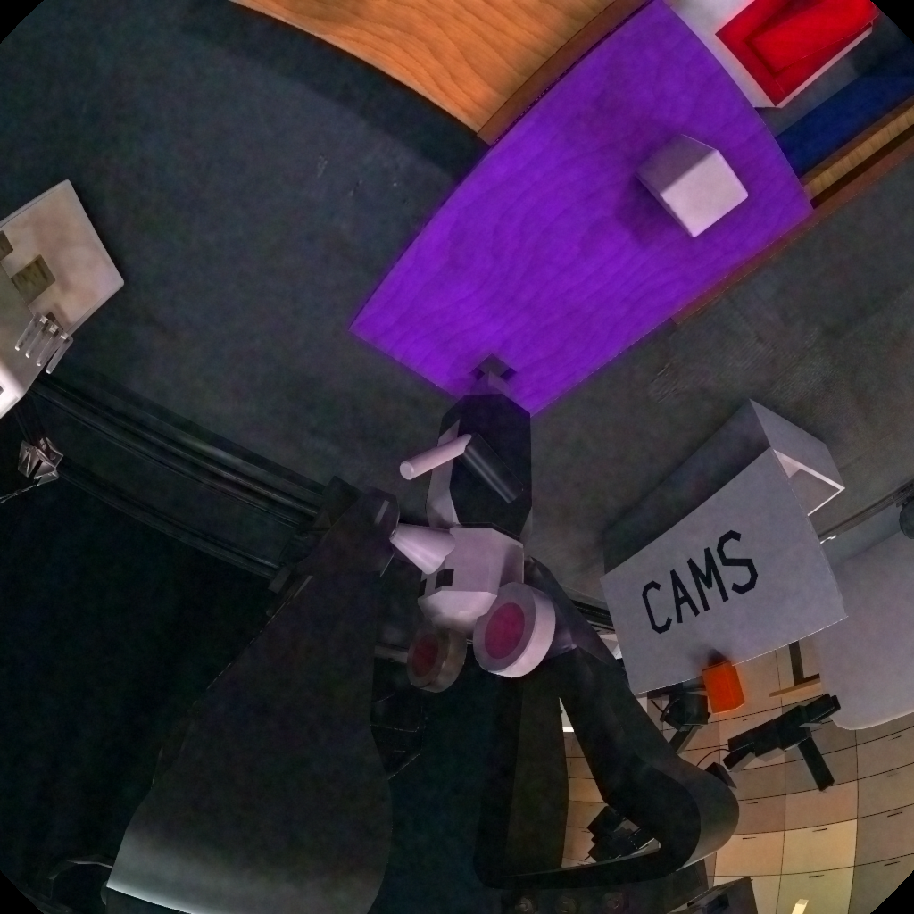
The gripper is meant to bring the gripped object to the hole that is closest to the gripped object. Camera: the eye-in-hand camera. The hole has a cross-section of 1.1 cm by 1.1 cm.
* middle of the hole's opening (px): (492,373)
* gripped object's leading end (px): (491,381)
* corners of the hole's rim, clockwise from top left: (468,373), (490,354), (516,372), (494,391)
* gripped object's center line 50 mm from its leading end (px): (482,495)
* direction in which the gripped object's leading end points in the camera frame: [0.11, -0.72, 0.68]
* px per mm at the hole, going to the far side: 2.2
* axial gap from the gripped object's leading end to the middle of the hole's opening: 2 mm
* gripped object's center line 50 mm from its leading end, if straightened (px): (480,503)
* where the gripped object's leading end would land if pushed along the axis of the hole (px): (491,377)
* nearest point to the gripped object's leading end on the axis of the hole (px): (492,376)
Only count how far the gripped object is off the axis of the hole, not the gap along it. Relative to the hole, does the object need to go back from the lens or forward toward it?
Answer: Forward toward the lens, 2 mm.
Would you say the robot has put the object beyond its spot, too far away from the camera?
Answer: Yes
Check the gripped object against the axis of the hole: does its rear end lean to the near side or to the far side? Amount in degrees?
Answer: near side, 4 degrees
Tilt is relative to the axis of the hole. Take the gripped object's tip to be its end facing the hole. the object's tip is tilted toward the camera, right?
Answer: no
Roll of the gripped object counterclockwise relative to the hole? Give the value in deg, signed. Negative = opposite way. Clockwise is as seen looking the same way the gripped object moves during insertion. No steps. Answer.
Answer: 2
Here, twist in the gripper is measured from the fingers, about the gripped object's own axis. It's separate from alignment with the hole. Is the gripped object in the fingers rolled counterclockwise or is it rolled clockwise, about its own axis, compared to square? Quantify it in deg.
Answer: 0 degrees
